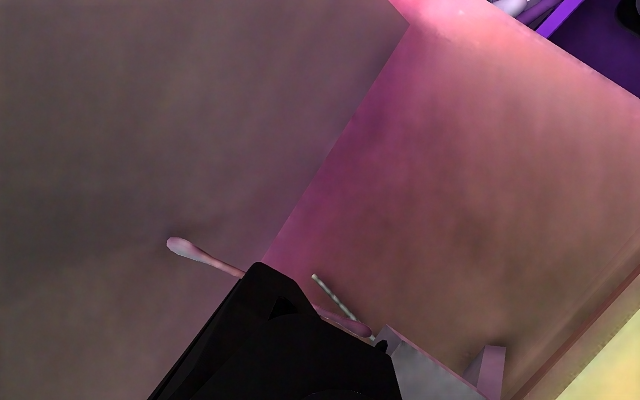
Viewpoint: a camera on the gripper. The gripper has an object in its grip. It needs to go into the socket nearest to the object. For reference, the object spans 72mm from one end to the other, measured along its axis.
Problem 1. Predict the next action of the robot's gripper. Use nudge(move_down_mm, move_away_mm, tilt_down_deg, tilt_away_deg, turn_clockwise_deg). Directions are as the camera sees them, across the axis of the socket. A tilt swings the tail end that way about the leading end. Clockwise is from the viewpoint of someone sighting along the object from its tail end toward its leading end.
nudge(2.7, -9.2, -8, 11, 0)
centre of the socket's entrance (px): (379, 350)
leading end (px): (370, 334)
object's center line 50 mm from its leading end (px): (239, 274)
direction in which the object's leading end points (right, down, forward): [0.76, 0.44, 0.48]
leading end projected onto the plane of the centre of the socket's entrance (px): (371, 335)
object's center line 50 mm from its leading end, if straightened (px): (243, 245)
